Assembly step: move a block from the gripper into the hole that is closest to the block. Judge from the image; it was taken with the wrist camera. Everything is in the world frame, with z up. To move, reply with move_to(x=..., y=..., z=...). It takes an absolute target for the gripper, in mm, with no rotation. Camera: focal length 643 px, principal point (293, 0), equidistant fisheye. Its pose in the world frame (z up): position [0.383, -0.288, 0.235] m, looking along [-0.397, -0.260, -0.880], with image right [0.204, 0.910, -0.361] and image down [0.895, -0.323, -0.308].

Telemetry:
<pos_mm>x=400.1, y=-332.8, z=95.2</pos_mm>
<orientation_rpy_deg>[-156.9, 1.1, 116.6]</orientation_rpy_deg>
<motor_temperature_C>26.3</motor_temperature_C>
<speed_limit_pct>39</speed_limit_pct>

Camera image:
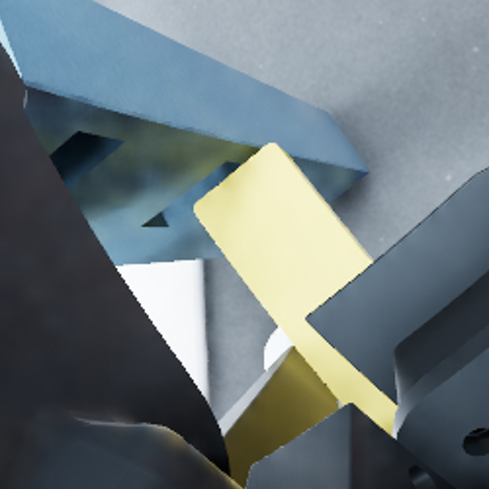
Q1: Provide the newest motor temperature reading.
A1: 26.3 C

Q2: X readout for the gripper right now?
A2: 400.1 mm
